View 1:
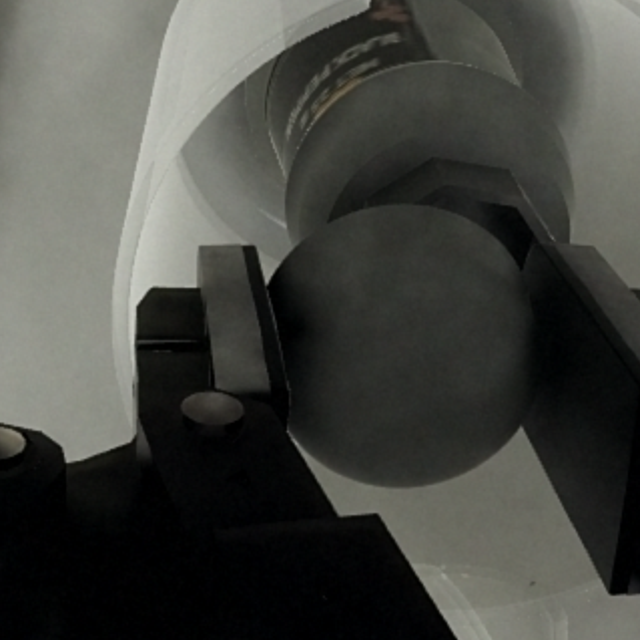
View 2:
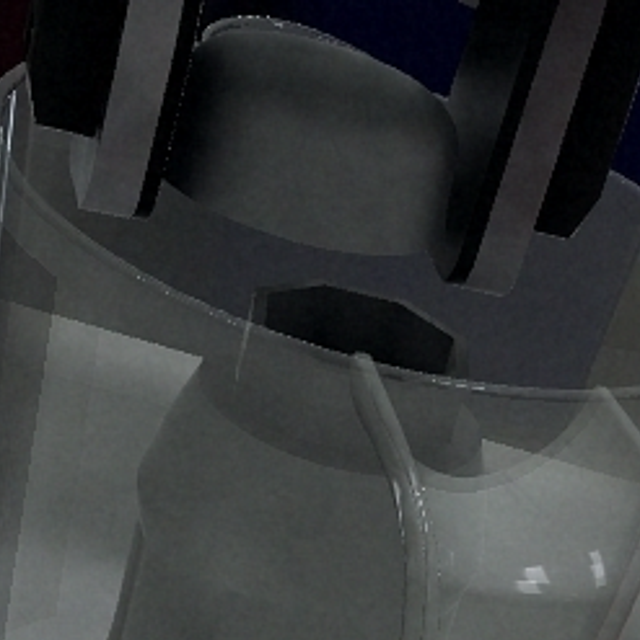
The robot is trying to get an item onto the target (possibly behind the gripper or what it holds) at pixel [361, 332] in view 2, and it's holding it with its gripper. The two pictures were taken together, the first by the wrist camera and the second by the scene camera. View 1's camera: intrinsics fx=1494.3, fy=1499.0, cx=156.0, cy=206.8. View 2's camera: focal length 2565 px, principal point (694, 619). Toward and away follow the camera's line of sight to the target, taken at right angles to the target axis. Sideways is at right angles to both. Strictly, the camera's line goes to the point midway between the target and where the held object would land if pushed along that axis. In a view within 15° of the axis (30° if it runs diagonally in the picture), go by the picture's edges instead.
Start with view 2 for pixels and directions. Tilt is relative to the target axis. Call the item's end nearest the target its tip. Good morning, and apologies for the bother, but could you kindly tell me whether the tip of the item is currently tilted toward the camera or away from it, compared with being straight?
Toward
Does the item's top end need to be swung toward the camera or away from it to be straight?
The top end needs to be swung toward the camera.
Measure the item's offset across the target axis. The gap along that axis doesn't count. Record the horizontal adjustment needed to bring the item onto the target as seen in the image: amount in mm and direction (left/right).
10 mm right
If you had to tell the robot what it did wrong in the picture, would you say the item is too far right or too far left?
I'd say it's too far left.
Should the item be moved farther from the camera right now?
Yes
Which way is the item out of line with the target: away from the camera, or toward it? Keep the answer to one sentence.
It is out of line toward the camera.
